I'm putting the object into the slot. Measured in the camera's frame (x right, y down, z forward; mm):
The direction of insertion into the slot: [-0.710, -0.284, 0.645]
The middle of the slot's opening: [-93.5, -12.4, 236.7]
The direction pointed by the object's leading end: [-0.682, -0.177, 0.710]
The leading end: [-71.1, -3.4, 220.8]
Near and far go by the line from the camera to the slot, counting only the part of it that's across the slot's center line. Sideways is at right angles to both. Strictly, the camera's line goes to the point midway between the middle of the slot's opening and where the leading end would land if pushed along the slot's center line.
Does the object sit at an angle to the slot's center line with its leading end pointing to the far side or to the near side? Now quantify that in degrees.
6 degrees to the far side
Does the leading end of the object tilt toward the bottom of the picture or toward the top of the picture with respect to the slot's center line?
down
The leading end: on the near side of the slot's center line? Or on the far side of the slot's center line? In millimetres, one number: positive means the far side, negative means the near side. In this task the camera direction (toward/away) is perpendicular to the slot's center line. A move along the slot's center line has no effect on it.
3.3
